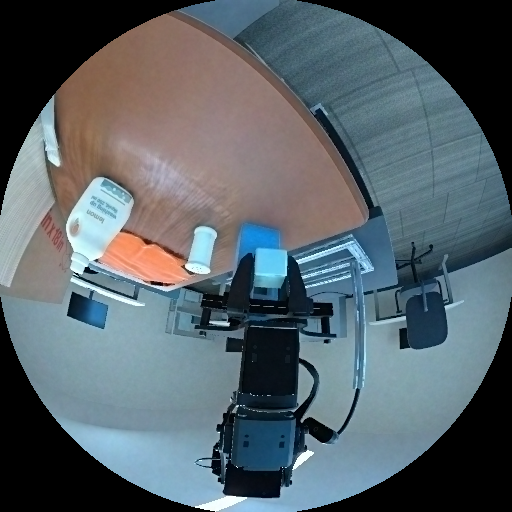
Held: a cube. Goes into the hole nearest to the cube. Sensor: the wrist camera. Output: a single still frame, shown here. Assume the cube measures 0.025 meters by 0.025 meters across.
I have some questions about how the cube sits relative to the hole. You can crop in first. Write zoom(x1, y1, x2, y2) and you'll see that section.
zoom(200, 230, 300, 330)
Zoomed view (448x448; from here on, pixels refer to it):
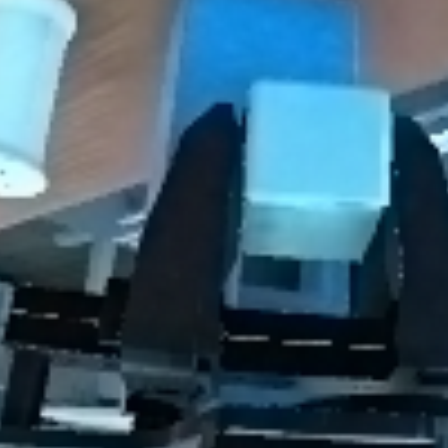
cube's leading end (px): [306, 202]
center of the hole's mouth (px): [260, 221]
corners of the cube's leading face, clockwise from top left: [248, 142], [369, 151], [368, 265], [239, 256]
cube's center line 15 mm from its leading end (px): [314, 166]
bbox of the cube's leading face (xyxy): [239, 142, 369, 265]
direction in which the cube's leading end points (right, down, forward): [-0.03, 0.52, 0.86]
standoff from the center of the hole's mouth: 16.5 mm
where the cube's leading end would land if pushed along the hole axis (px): [282, 225]

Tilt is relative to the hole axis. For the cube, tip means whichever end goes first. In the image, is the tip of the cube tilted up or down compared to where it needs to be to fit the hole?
down

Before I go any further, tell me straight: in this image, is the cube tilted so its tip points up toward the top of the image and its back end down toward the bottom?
No
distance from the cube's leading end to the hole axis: 4.9 mm
